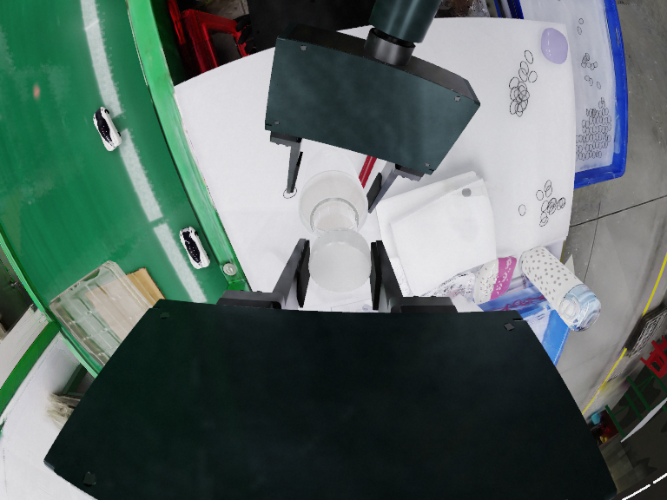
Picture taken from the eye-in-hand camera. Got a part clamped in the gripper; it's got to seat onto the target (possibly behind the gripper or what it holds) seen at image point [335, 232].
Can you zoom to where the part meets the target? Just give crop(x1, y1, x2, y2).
crop(300, 180, 410, 290)
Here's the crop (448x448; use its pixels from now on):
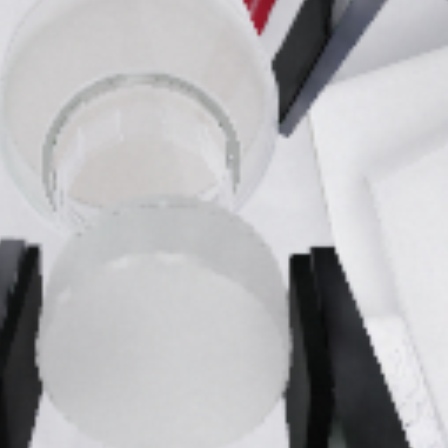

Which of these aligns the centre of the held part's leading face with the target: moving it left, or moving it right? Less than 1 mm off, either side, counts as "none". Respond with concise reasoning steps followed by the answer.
Leading end at (166, 297), target at (145, 214)
Gap along the axis ≈ 30.9 mm
Pushed straight on, it lands at (157, 214)
Its miss has a component of 11.5 px right
Scale that way ≈ 5.45 px/mm
Offset = 11.5 / 5.45 = 2.1 mm
Answer: Left
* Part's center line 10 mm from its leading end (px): (164, 333)
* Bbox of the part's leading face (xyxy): [48, 192, 285, 392]
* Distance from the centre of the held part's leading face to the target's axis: 2.1 mm
